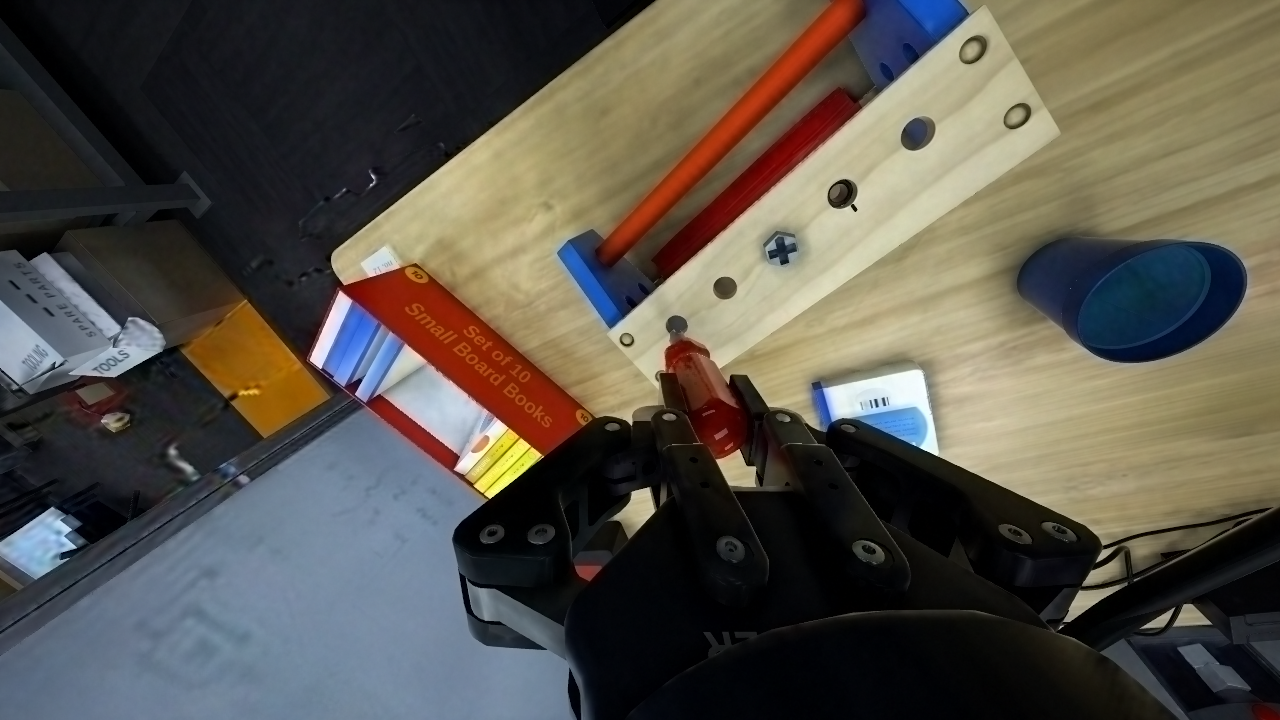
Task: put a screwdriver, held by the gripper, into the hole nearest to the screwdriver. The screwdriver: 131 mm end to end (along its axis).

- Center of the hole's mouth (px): (676, 325)
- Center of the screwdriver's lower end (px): (674, 332)
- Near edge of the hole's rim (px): (680, 316)
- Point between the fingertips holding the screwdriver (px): (701, 393)
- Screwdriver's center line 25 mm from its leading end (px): (679, 343)
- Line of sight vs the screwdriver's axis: 17°
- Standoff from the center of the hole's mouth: 6 mm
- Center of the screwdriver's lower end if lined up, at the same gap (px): (675, 329)
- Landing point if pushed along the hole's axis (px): (675, 329)
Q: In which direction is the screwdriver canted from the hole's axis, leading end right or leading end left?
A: Left
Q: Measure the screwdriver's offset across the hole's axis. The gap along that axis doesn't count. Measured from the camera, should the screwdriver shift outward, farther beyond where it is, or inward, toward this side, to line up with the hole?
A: Inward
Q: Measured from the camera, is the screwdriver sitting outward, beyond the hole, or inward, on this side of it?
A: Outward
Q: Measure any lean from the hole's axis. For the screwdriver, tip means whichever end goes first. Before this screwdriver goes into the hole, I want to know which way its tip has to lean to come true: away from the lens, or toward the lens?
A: Toward the lens
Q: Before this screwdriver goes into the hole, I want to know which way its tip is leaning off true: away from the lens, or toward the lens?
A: Away from the lens
